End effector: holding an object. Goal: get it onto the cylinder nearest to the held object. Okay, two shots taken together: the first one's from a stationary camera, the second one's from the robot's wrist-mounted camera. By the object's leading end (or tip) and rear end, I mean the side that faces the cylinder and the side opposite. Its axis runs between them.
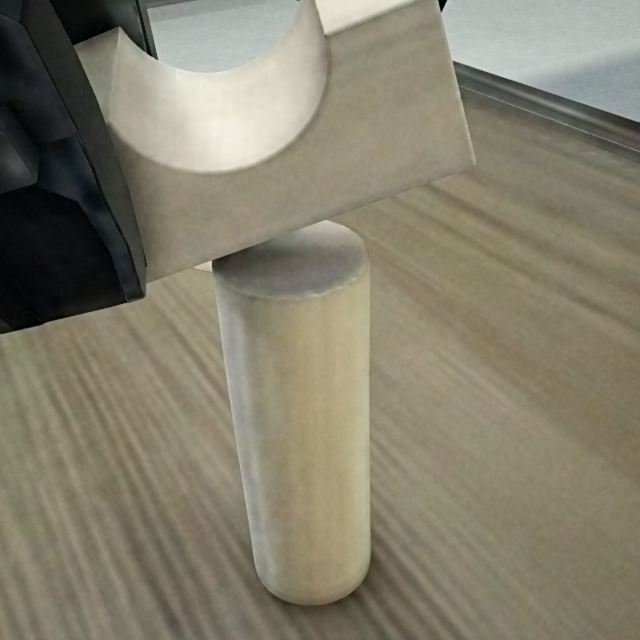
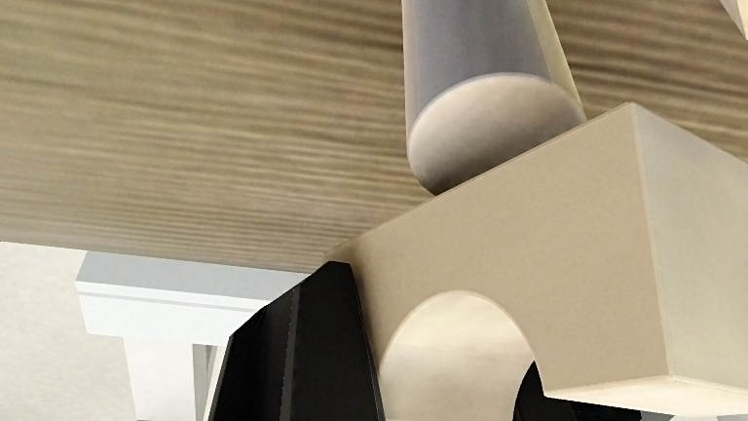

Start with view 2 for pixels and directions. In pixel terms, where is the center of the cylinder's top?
(497, 151)
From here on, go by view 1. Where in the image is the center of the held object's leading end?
(282, 178)
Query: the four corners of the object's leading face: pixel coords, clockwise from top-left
(126, 188), (433, 71), (477, 166), (119, 294)
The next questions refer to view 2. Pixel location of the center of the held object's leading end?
(510, 218)
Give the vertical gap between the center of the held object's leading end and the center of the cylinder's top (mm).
15 mm
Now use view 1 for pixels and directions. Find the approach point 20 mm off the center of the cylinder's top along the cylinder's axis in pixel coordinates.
(281, 149)
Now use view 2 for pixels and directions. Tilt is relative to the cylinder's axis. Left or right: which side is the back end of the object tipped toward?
Left
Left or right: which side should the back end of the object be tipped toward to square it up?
Right
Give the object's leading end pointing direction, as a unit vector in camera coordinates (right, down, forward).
[0.01, -0.92, 0.39]
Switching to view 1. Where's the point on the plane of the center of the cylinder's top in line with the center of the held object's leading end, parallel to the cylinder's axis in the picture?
(288, 252)
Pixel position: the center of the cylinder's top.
(289, 251)
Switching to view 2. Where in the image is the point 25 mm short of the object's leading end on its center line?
(522, 387)
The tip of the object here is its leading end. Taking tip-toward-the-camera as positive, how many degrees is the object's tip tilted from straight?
21 degrees
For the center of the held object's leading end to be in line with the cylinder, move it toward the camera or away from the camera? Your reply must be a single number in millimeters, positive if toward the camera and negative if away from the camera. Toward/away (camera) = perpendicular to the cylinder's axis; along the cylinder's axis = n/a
1
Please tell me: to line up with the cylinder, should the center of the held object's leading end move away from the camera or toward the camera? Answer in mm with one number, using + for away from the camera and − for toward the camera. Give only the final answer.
-1
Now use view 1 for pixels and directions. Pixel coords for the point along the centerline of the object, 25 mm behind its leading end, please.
(221, 53)
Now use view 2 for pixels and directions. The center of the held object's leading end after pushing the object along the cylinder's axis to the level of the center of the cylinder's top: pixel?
(498, 153)
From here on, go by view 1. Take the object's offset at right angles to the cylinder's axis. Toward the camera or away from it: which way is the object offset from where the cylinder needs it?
Toward
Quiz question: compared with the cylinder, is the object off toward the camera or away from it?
Toward it
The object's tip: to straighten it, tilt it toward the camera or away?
Toward, by 13°.
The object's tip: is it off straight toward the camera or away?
Away, by 13°.
